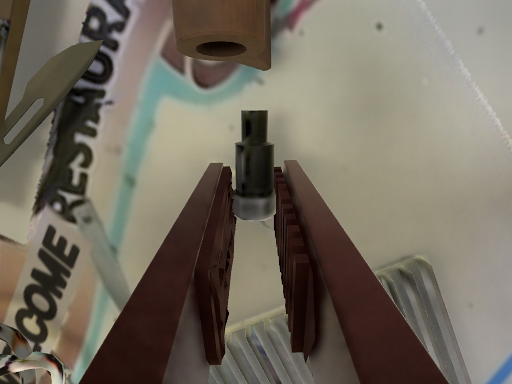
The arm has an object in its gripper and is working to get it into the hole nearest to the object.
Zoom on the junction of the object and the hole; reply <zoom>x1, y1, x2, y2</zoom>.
<zoom>110, 0, 370, 260</zoom>
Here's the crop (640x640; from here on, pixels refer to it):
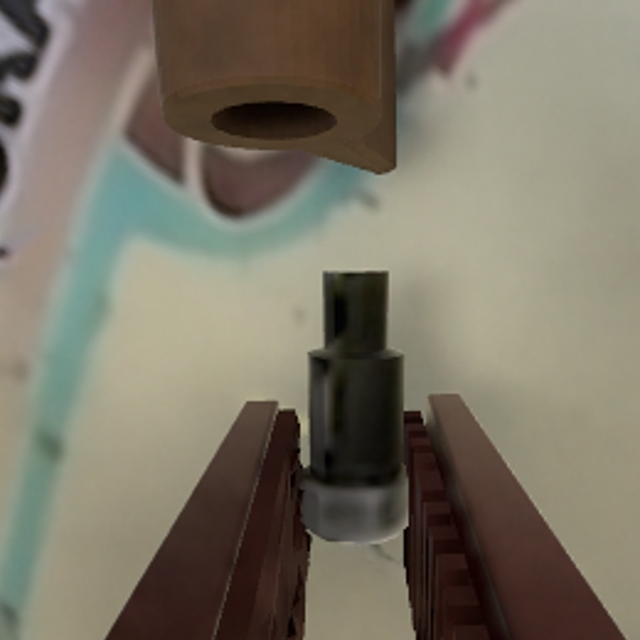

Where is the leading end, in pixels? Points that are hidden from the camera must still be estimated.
(355,271)

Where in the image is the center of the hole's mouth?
(274,122)

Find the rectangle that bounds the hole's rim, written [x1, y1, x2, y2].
[209, 101, 337, 139]

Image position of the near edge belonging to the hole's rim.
(269,101)

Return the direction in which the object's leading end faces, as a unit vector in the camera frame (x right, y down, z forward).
[0.00, -0.95, -0.32]

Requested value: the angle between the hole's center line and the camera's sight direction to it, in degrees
75

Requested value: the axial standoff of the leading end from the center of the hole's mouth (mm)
14.4

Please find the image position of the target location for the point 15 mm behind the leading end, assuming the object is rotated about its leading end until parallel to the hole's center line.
(360,418)

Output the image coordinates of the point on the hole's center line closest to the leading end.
(282,274)

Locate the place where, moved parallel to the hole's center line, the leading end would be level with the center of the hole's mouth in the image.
(351,114)

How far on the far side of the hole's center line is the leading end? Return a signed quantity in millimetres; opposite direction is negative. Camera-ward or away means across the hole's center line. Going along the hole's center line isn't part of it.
-2.2

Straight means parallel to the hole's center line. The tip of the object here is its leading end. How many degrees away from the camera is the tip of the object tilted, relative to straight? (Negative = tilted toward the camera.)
-6°

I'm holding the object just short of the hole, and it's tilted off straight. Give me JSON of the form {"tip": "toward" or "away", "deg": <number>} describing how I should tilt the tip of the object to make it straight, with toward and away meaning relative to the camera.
{"tip": "away", "deg": 6}

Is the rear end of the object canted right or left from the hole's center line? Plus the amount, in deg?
1 deg left
